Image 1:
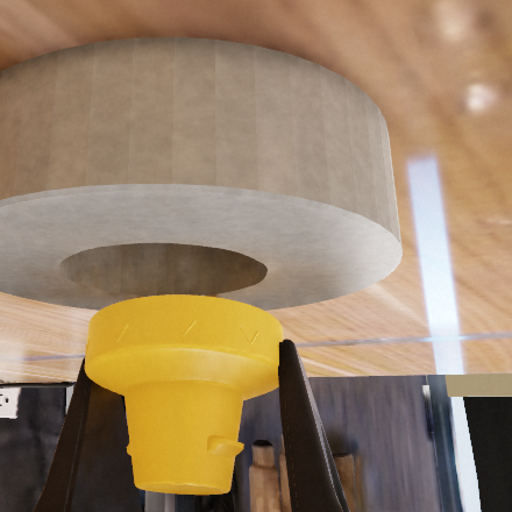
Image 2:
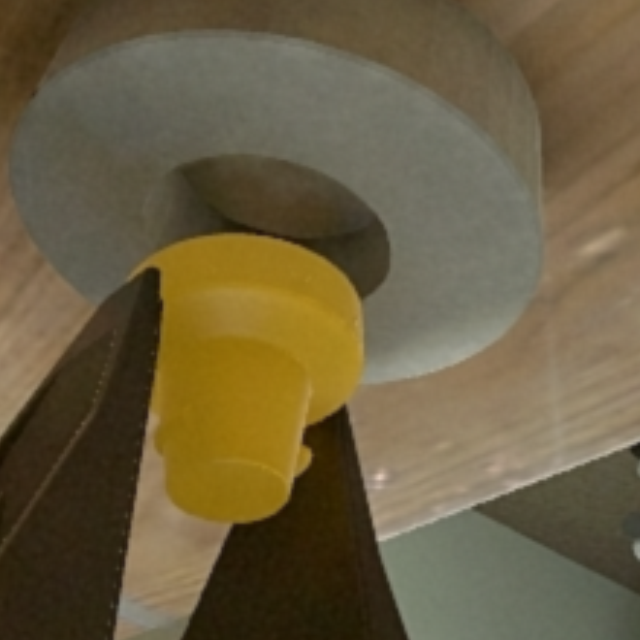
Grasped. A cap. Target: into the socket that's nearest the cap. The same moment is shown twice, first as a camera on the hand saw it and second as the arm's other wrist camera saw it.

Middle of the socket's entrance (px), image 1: [162, 274]
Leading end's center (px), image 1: [184, 331]
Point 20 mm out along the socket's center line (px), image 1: [160, 371]
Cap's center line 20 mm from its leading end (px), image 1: [182, 430]
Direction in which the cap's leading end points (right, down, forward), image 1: [0.06, -0.87, 0.48]
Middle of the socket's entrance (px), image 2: [265, 241]
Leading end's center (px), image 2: [241, 316]
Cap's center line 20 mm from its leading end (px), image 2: [232, 425]
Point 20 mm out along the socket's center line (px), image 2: [239, 343]
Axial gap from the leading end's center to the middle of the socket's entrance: 11.4 mm
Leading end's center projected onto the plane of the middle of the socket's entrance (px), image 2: [255, 261]
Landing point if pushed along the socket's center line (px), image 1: [184, 279]
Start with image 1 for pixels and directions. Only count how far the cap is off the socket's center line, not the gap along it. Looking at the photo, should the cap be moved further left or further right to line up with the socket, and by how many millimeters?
Further left, 4.7 mm
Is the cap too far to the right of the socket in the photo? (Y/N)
Y
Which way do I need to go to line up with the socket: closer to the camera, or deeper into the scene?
Closer to the camera.
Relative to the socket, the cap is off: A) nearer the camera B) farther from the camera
B
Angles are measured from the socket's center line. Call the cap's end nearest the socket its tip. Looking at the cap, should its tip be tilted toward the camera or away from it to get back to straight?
toward
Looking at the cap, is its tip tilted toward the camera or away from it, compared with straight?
away
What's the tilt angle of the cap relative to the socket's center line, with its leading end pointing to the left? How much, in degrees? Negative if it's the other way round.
-1
